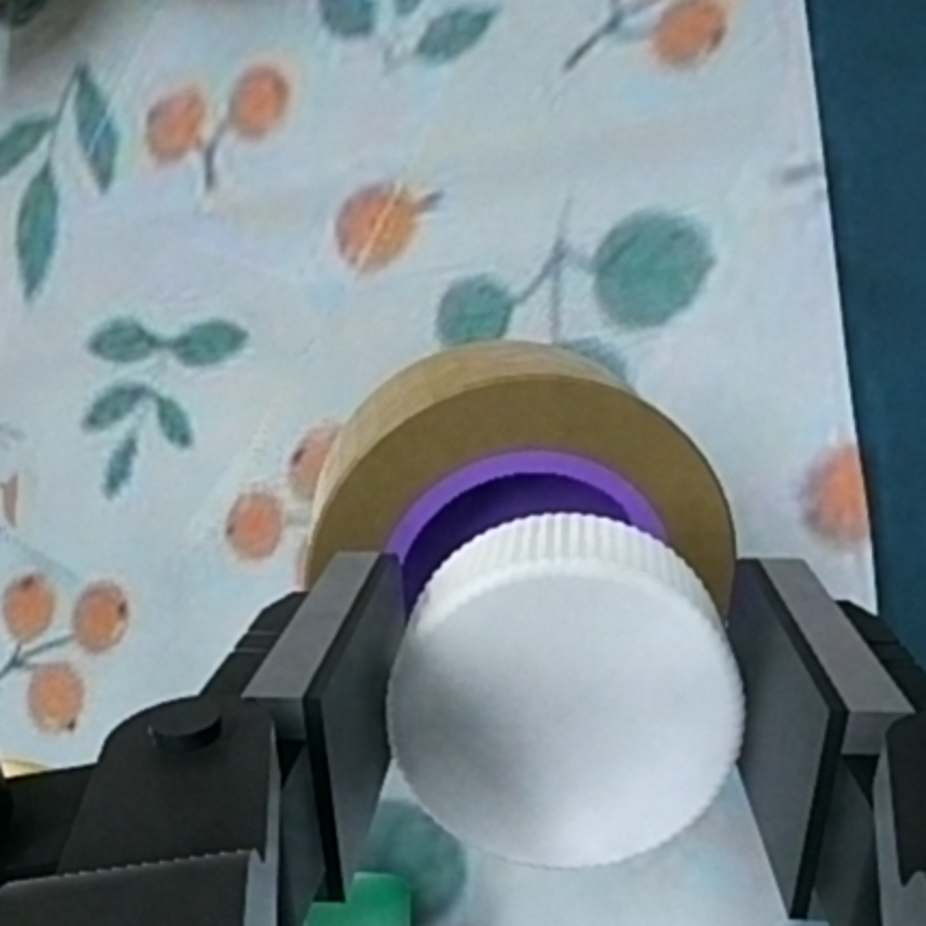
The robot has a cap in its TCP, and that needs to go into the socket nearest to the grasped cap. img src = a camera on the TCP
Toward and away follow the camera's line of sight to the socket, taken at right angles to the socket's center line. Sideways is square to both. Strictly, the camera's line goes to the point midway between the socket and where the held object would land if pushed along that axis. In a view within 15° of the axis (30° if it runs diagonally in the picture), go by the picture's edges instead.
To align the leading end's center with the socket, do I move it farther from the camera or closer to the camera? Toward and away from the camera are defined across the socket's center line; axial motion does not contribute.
farther

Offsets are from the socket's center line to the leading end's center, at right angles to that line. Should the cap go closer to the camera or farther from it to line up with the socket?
Farther

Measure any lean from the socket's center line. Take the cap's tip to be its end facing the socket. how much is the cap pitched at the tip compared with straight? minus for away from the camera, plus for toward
-7°

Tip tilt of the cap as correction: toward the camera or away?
As correction, the tip should be tilted 7° toward the camera.

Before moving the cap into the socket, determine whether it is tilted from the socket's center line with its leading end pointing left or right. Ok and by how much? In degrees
right, 10 degrees

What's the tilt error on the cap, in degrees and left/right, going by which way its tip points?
10° right
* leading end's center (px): [562, 666]
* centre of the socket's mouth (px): [527, 600]
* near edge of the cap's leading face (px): [508, 521]
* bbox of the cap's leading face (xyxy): [405, 513, 724, 798]
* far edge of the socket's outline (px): [567, 700]
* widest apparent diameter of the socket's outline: 262 px
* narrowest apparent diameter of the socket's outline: 233 px
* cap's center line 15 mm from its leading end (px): [563, 725]
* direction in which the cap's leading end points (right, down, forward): [0.06, -0.44, 0.90]
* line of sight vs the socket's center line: 27 degrees
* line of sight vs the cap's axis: 26 degrees
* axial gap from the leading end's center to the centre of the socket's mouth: 27.9 mm
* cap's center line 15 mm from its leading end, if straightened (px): [589, 731]
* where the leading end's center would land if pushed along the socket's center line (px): [526, 578]
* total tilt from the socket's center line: 12 degrees
